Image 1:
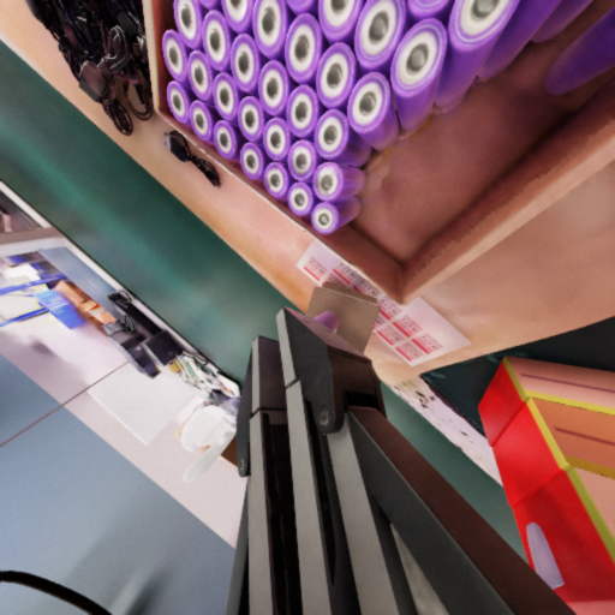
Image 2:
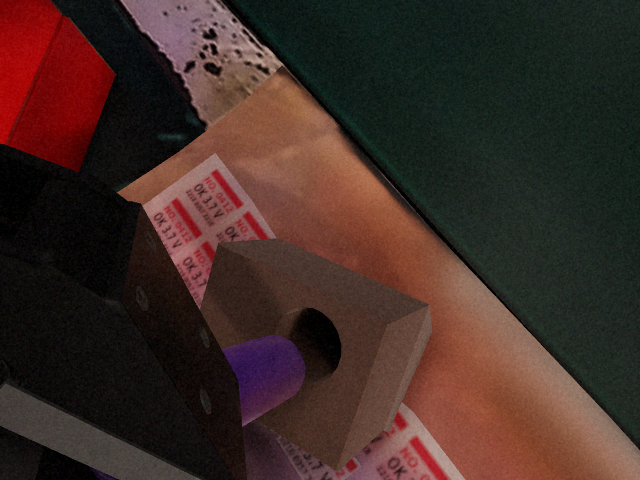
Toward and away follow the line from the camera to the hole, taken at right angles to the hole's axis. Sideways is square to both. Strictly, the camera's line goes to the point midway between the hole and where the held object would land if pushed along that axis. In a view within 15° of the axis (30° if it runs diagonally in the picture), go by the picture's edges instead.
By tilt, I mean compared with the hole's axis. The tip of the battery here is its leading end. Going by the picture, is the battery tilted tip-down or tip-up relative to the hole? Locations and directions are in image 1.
tip-up
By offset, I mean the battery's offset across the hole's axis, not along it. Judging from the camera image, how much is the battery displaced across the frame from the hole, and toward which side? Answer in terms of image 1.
5 mm toward the right
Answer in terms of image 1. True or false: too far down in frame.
False
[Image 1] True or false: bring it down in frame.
True
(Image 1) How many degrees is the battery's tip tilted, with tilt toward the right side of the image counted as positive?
8.6°
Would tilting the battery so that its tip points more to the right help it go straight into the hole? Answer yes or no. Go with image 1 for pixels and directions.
no
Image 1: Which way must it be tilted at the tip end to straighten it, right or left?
left
